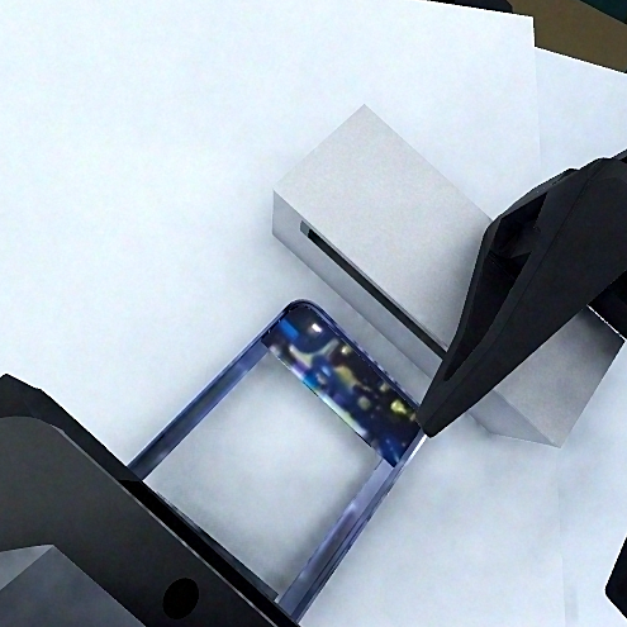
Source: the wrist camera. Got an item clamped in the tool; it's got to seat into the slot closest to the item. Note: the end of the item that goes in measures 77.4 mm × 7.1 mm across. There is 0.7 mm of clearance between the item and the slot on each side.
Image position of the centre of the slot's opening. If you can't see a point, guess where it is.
[386, 303]
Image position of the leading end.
[368, 357]
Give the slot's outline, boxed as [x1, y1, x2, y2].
[307, 227, 471, 375]
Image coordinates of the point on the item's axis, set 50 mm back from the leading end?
[285, 457]
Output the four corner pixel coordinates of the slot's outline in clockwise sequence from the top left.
[309, 227], [471, 374], [459, 375], [307, 236]
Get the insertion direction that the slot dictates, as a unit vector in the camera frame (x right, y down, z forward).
[0.65, -0.71, 0.28]
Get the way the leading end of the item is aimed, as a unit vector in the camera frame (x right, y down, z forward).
[0.64, -0.68, 0.36]
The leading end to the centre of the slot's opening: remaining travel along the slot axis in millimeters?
15.0 mm
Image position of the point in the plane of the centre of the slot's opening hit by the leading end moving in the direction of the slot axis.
[391, 330]
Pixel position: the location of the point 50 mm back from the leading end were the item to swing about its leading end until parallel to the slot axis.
[285, 456]
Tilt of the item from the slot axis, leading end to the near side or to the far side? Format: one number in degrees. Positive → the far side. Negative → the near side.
5.0
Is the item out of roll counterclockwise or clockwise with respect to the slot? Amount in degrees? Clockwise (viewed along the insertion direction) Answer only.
clockwise, 4.7°
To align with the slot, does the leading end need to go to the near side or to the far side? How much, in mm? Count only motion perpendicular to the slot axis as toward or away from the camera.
near side, 21.3 mm
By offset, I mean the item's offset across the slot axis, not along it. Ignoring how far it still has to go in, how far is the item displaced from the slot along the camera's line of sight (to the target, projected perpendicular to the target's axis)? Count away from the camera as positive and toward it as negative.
+21.3 mm
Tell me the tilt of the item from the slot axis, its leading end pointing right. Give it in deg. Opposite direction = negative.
0.0
